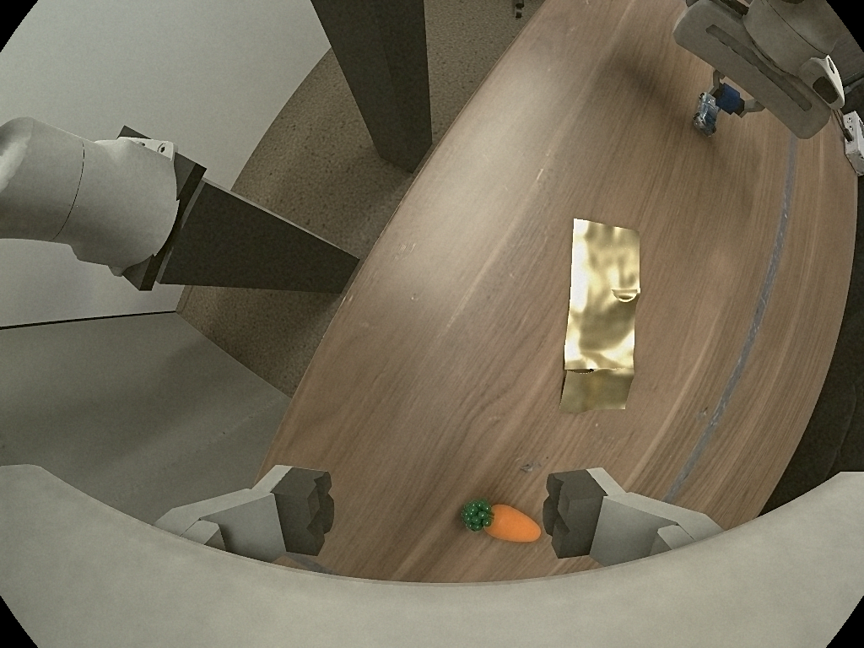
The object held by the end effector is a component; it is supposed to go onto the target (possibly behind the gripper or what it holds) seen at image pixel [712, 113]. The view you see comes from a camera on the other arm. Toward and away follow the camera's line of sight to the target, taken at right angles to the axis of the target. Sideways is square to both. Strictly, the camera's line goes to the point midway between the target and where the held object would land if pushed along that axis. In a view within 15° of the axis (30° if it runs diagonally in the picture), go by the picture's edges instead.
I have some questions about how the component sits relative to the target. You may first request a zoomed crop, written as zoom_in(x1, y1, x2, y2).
zoom_in(660, 50, 760, 150)
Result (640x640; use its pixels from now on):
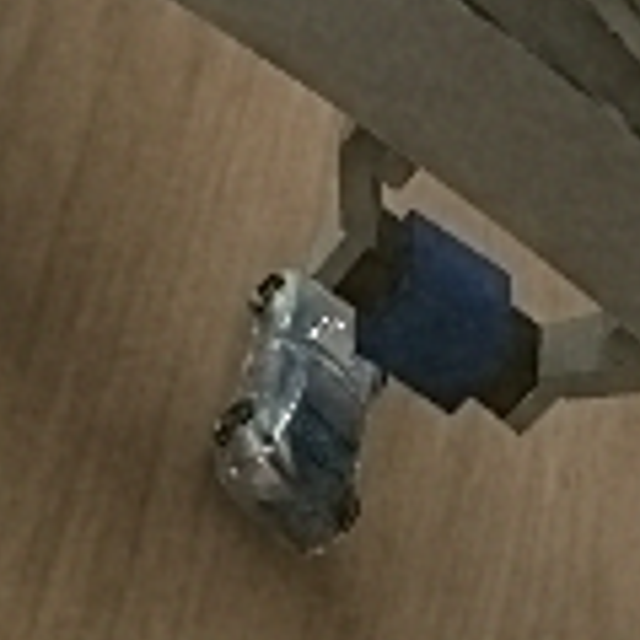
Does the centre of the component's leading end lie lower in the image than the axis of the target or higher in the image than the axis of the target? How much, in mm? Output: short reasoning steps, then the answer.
Leading end at [403, 344], target at [334, 406]
Gap along the axis ≈ 25.9 mm
Pushed straight on, it lands at [329, 394]
Its miss has a component of 12.6 px toward the top of the picture
Scale that way ≈ 4.92 px/mm
Offset = 12.6 / 4.92 = 2.6 mm
Answer: Higher, 2.6 mm
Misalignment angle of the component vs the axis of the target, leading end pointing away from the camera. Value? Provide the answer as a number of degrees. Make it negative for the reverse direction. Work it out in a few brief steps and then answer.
If it were straight, the component would be seen about 56° from end-on
It's seen about 54° from end-on
Its tail end leans 56 - 54 = 2° nearer to the camera, so its leading end points further from the camera
Answer: +2
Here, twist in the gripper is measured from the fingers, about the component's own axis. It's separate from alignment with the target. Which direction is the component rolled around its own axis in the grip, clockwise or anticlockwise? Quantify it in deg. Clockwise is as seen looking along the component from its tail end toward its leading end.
Anticlockwise, 7°
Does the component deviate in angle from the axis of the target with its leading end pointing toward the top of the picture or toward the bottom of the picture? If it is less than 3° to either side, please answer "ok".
Down
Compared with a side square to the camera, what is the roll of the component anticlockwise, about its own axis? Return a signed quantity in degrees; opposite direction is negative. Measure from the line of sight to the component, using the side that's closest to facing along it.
+24
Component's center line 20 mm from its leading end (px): [451, 292]
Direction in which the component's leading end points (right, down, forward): [0.15, 0.04, 0.99]
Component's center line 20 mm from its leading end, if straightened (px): [463, 304]
